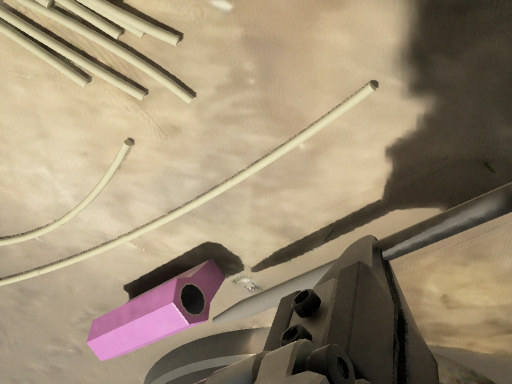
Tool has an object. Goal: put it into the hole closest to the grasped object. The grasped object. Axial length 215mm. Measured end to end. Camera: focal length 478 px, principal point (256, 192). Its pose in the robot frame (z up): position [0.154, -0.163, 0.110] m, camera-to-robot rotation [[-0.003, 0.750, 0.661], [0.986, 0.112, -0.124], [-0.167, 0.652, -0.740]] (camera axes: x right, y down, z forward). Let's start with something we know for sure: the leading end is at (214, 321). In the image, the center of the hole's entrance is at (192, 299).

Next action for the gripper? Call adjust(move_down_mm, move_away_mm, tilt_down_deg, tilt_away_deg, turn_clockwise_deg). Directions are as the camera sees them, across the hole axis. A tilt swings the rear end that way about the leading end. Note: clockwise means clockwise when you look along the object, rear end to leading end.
adjust(-9.4, -4.9, 1, 2, 0)

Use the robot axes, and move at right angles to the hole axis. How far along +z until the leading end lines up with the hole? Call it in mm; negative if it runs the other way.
-2.5

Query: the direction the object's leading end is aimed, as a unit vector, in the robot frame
[0.70, -0.72, -0.02]

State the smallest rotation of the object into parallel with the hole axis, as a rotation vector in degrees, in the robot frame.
[-1, -1, -2]

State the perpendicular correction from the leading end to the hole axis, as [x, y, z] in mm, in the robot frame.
[-7.6, -6.9, -2.5]
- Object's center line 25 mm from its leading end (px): (268, 298)
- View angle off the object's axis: 45°
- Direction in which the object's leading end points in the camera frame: [-0.71, 0.43, 0.56]
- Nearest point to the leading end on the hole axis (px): (194, 298)
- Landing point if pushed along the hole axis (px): (212, 321)
